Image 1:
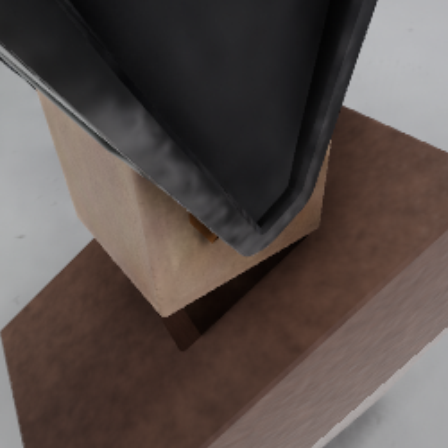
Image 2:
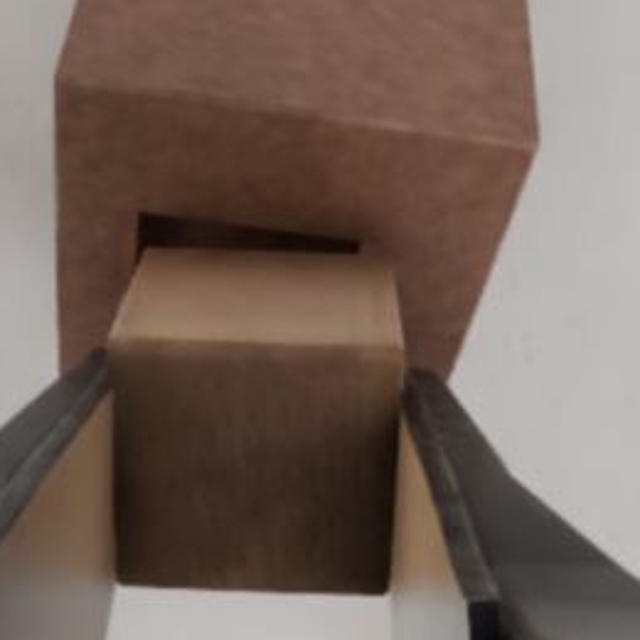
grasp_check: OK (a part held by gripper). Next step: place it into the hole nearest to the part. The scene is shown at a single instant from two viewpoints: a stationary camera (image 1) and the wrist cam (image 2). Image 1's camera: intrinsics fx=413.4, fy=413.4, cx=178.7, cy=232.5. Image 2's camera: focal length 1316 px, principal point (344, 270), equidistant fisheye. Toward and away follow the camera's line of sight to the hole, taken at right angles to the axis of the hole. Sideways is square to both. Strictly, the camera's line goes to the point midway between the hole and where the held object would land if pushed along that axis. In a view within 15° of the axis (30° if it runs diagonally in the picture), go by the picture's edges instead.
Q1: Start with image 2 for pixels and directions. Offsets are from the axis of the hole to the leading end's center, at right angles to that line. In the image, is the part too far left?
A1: No
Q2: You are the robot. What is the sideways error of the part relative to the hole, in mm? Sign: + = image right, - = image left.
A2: +3.8 mm
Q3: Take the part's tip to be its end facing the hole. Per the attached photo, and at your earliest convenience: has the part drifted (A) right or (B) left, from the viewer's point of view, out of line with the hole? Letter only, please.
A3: A
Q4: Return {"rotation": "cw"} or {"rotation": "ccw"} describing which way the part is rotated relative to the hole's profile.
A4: {"rotation": "ccw"}
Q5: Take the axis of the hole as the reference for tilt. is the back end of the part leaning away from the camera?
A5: no
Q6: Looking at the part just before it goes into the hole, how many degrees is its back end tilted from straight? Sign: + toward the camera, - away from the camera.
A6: +31°
